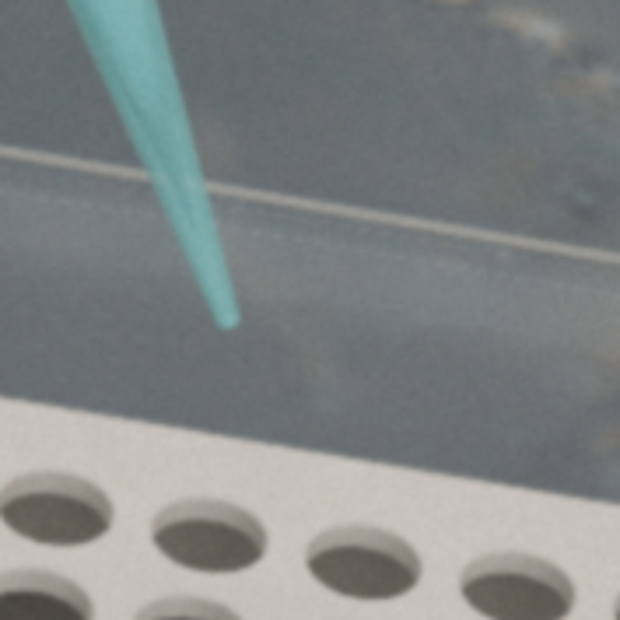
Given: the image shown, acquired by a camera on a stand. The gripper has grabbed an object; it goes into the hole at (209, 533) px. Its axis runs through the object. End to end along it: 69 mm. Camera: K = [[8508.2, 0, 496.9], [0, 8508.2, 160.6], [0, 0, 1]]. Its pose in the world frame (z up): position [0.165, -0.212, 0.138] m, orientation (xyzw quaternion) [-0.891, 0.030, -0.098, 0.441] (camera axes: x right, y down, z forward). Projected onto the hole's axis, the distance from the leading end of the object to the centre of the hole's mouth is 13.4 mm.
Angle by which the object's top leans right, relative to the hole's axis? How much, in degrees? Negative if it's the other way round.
-24

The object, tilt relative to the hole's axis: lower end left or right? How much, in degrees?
Right, 24°

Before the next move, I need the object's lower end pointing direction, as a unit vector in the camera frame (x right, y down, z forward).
[0.27, 0.79, 0.54]

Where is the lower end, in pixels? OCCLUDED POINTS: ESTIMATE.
[228, 321]

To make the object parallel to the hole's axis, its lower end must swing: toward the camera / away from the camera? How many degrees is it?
0°

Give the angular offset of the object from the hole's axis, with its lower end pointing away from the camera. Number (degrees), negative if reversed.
0

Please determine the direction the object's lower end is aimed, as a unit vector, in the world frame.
[0.40, -0.10, -0.91]

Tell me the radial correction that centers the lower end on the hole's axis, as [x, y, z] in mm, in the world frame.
[-0.2, -6.1, 0.0]

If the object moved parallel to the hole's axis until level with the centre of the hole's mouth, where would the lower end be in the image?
[202, 476]

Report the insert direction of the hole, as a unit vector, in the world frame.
[0.00, 0.00, -1.00]

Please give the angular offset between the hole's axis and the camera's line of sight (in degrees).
51°

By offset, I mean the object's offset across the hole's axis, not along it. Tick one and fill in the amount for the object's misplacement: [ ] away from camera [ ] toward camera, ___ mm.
Away from camera, 6.0 mm

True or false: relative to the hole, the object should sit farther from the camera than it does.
False

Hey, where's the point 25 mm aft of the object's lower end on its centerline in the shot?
[118, 20]
